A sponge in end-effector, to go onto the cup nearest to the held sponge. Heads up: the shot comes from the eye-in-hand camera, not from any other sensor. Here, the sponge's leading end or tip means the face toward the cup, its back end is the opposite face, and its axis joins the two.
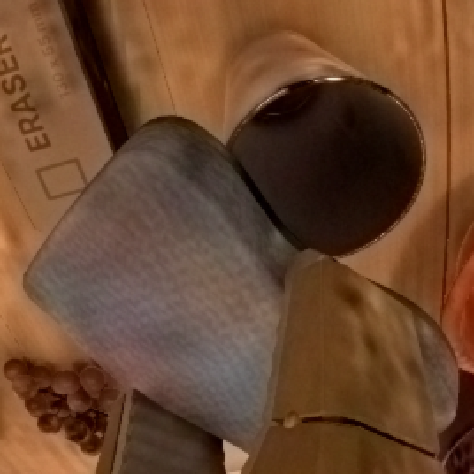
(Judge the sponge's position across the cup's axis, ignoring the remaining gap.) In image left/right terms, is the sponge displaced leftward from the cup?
Yes
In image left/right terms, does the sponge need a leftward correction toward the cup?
No
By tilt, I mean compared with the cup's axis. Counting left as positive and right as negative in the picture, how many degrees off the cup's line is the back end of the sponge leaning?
18°
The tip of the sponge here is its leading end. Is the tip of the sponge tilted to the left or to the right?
The tip is tilted to the right.
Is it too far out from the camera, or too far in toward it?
Too far out from the camera, 1.4 mm.
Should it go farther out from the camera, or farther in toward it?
Farther in toward the camera, 1.4 mm.
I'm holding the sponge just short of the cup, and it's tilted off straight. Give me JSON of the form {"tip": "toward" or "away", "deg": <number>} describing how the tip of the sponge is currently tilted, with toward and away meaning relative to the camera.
{"tip": "away", "deg": 7}
